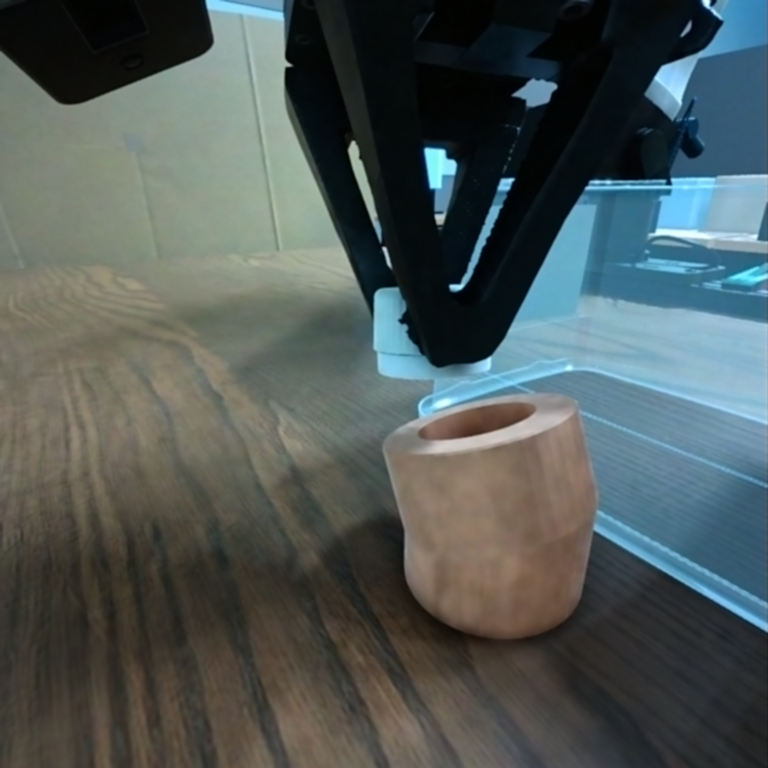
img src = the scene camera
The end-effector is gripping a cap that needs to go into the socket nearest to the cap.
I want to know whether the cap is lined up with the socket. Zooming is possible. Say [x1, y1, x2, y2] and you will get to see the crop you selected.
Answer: [300, 240, 600, 540]
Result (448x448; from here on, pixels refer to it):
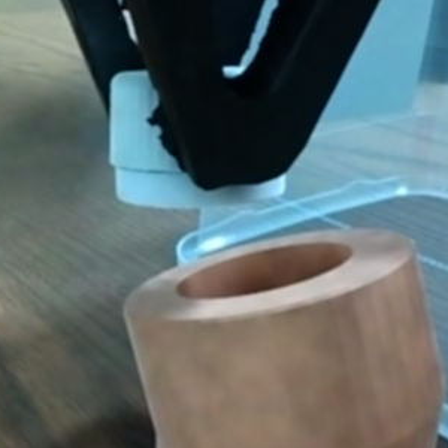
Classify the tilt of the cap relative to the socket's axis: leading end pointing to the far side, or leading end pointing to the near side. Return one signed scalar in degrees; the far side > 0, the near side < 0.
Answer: 3
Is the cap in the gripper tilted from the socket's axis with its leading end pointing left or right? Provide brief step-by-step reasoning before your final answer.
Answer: Leading end at (199, 194)
10 mm back along its center line: (198, 136)
If it were straight, that would be at (185, 138)
The difference has a component of 13.0 px right
At about 5.83 px/mm, that's 13.0 / 5.83 = 2.2 mm
Its rear end leans asin(2.2 / 10) = 13° that way, so its leading end points left
So: left
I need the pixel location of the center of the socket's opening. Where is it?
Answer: (262, 268)
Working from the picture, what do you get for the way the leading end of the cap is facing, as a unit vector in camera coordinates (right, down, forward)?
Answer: [0.04, 0.98, 0.18]
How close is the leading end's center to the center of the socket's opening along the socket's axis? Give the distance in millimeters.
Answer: 15.5 mm
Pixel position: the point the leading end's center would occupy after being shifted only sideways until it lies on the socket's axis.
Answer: (241, 183)
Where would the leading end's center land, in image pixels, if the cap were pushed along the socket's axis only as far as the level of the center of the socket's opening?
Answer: (221, 278)
